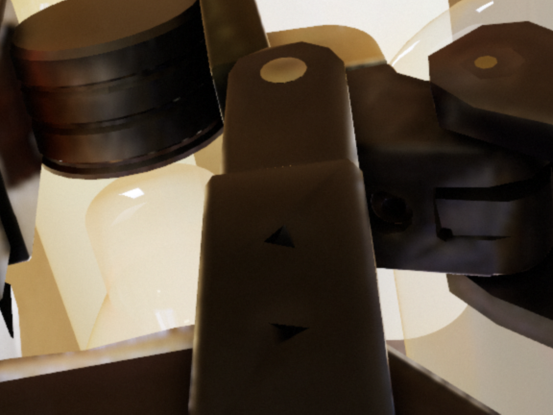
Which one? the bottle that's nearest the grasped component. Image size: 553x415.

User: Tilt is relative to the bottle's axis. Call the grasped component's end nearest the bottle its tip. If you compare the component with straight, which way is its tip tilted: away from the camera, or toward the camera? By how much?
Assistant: Toward the camera, 7.9 degrees

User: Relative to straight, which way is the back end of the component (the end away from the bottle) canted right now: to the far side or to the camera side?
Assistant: Far side

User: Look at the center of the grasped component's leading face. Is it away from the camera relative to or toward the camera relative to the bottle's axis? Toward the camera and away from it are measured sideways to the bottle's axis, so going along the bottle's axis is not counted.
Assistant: Toward

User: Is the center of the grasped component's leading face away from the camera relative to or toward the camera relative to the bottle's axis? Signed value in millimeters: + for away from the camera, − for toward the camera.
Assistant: -15.4
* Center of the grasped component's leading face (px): (134, 131)
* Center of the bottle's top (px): (154, 205)
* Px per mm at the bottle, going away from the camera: 3.4
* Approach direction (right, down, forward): [0.25, 0.87, 0.43]
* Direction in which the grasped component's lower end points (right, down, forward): [0.24, 0.92, 0.30]
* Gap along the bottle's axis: 24.8 mm
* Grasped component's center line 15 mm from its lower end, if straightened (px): (109, 43)
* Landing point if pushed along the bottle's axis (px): (171, 259)
